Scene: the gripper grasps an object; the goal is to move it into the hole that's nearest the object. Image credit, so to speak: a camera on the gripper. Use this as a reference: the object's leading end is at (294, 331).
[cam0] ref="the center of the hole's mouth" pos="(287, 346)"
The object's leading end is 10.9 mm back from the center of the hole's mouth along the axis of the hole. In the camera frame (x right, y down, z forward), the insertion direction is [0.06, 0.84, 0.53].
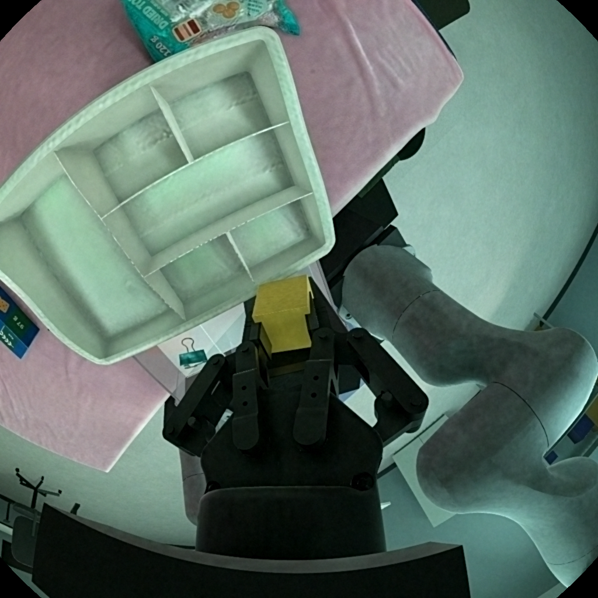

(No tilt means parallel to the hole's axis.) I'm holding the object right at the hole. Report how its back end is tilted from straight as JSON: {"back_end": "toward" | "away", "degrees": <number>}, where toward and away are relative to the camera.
{"back_end": "toward", "degrees": 4}
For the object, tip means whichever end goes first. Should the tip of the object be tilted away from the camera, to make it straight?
No
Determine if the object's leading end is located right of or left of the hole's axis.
right
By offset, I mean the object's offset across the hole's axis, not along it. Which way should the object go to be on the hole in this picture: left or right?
left
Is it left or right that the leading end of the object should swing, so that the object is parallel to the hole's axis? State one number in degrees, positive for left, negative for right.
+11
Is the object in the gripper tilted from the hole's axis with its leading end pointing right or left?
right
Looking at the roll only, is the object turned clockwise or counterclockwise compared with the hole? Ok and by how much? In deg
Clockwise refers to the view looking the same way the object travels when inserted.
17° clockwise
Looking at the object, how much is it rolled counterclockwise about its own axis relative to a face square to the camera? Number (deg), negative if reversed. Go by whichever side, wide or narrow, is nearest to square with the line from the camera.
-15
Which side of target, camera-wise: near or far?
Far.
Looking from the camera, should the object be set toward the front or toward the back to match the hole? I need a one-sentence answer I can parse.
It should be set toward the front.
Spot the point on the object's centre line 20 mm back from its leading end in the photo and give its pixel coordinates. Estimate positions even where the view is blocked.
(287, 311)
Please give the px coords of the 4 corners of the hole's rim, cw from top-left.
(259, 336), (304, 327), (318, 357), (267, 369)
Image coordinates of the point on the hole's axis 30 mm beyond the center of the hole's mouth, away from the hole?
(283, 314)
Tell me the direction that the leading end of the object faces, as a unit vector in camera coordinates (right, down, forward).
[0.24, 0.77, 0.59]
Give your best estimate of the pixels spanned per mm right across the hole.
1.3
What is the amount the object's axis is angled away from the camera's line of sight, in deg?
47
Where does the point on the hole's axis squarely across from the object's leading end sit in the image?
(286, 335)
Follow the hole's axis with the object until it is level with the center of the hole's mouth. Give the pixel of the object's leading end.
(295, 342)
